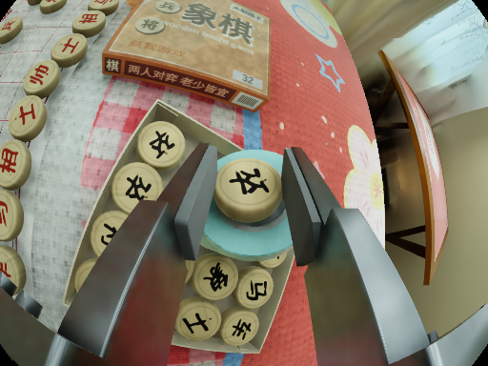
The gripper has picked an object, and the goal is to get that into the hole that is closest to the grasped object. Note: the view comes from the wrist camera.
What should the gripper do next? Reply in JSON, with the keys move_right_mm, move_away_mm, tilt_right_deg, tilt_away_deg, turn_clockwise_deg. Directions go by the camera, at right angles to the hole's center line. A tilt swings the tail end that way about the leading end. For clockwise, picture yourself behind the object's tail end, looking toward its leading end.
{"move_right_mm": 2.9, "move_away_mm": 1.6, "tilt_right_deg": -5, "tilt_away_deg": -5, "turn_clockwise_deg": 0}
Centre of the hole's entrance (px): (254, 194)
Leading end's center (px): (247, 196)
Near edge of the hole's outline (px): (255, 226)
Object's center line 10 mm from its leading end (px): (248, 182)
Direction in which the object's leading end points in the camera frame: [-0.02, 0.63, 0.78]
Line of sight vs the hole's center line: 30.3°
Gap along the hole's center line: 1.5 mm
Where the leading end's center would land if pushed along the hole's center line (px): (247, 198)
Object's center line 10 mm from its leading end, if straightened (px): (246, 183)
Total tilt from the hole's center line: 6.8°
